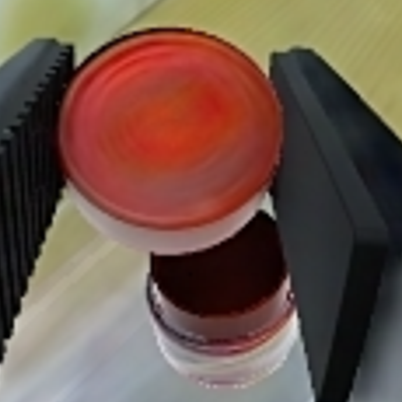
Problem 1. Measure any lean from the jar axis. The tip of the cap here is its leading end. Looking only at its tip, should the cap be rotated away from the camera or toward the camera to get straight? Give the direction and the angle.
Toward the camera, 18°

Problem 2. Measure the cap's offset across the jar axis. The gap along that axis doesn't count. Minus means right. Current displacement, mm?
6.3 mm

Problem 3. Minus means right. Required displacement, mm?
-6.3 mm

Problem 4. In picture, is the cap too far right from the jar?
No

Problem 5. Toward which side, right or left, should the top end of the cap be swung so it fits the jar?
left

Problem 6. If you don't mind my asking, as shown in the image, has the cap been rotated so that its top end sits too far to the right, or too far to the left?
Its top end sits 5° too far to the right.

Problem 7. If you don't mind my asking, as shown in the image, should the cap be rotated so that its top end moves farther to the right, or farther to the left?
Its top end should move 5° farther to the left.
